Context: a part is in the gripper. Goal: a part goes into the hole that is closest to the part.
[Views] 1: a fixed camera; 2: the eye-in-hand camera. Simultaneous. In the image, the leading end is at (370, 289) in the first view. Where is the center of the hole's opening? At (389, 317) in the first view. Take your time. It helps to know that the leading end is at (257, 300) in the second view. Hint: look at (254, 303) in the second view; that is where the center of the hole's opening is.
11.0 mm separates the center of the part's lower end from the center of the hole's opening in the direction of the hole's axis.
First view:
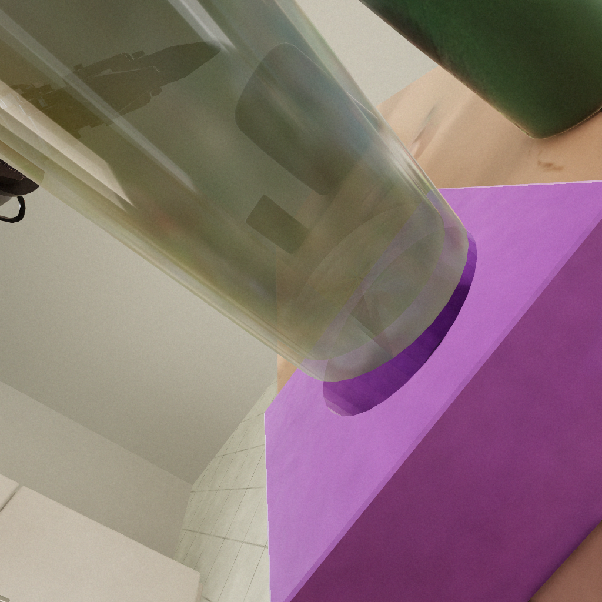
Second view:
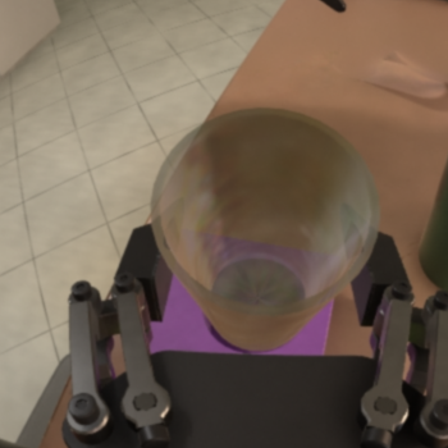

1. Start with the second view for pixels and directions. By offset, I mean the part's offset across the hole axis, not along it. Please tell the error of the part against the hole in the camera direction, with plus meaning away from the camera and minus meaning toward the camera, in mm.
-3 mm

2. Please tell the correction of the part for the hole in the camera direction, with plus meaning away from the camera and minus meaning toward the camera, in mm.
+3 mm

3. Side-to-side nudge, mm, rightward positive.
-2 mm

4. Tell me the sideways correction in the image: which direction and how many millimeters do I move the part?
Left, 2 mm

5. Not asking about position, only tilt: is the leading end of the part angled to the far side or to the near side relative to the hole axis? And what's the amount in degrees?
Far side, 13°

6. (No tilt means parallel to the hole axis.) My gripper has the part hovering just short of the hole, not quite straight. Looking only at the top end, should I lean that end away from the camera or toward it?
Away from the camera.

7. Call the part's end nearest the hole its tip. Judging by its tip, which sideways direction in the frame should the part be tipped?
Right

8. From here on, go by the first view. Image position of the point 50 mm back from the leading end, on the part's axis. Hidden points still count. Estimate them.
(243, 166)

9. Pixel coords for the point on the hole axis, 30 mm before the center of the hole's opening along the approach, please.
(310, 260)

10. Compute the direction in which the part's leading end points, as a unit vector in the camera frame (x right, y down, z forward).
[0.69, 0.59, 0.41]

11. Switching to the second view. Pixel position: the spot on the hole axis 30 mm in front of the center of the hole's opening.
(251, 280)

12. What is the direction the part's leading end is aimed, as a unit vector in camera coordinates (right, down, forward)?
[-0.05, 0.36, 0.93]

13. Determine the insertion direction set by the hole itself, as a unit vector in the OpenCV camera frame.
[0.03, 0.56, 0.83]

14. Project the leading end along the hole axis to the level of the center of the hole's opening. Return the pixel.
(258, 307)

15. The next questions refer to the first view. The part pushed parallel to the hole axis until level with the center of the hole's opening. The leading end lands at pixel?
(399, 309)

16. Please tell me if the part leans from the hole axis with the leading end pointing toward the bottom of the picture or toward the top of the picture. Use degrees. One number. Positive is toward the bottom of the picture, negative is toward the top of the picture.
7

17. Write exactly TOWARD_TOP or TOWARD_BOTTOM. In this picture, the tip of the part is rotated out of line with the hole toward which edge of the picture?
TOWARD_BOTTOM
